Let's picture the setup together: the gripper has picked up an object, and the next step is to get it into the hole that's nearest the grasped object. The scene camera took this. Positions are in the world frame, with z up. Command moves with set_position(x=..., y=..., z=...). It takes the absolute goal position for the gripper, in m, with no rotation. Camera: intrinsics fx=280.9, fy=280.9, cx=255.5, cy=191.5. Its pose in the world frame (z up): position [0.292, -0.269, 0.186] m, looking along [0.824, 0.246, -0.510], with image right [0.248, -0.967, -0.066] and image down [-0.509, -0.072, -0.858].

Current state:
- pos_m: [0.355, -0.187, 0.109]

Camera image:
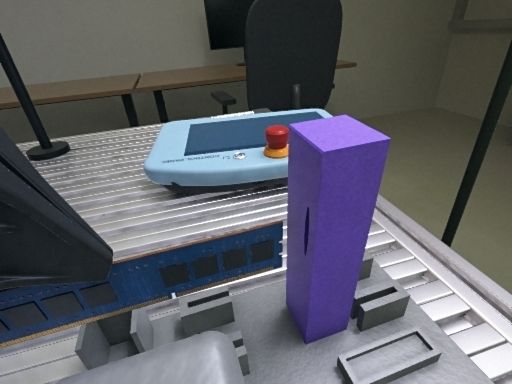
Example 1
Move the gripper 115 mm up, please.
set_position(x=0.355, y=-0.187, z=0.224)
